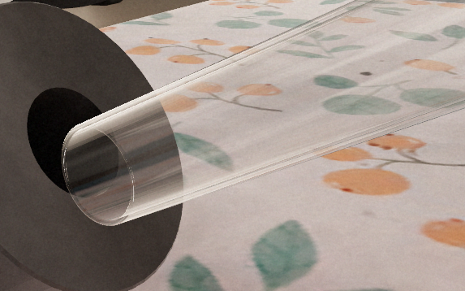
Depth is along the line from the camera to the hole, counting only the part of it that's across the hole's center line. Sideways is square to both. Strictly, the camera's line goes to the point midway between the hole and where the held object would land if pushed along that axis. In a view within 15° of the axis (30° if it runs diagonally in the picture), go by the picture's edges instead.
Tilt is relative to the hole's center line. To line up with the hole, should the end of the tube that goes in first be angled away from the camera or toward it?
away
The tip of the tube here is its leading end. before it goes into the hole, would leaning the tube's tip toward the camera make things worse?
yes
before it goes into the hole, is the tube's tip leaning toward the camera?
yes
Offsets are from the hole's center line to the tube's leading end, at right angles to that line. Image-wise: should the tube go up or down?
Up
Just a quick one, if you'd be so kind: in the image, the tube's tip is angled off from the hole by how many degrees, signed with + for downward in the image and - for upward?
-5°
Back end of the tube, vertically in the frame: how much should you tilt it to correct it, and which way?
5°, up
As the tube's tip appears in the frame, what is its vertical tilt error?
Tip tilted up
